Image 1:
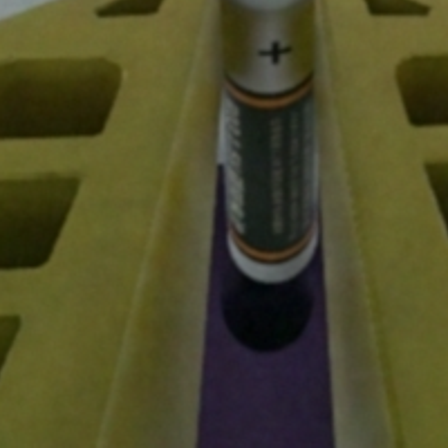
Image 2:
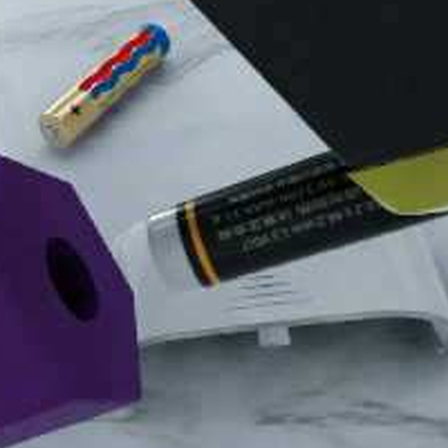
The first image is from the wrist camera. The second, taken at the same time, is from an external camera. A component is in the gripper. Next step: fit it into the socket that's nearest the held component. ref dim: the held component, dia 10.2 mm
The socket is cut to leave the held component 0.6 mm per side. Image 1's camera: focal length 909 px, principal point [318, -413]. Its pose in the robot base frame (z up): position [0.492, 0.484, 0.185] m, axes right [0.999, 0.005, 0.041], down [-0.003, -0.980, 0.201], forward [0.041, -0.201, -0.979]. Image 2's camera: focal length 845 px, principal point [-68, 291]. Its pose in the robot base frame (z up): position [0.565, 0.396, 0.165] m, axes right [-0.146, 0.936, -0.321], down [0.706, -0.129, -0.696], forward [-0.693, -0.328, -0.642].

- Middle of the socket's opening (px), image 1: [267, 293]
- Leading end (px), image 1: [273, 236]
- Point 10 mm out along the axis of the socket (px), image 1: [266, 257]
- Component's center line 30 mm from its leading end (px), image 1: [269, 60]
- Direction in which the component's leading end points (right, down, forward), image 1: [-0.01, 0.90, 0.43]
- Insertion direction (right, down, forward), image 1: [-0.02, 0.84, 0.55]
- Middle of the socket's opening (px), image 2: [72, 279]
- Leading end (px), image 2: [159, 256]
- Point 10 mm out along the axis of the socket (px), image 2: [145, 246]
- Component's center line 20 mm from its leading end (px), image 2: [342, 197]
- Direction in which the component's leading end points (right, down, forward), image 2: [-0.83, 0.29, 0.47]
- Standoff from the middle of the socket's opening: 11 mm
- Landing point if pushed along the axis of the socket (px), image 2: [80, 291]
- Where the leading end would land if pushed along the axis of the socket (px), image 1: [273, 276]
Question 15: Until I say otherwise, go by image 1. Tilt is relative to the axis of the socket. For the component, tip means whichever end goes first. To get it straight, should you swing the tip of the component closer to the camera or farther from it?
farther
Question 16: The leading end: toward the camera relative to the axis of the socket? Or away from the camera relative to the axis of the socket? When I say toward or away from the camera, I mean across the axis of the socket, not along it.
Away
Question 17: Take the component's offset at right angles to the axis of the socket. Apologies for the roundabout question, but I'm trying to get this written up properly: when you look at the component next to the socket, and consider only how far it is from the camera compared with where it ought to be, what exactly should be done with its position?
Move it closer to the camera
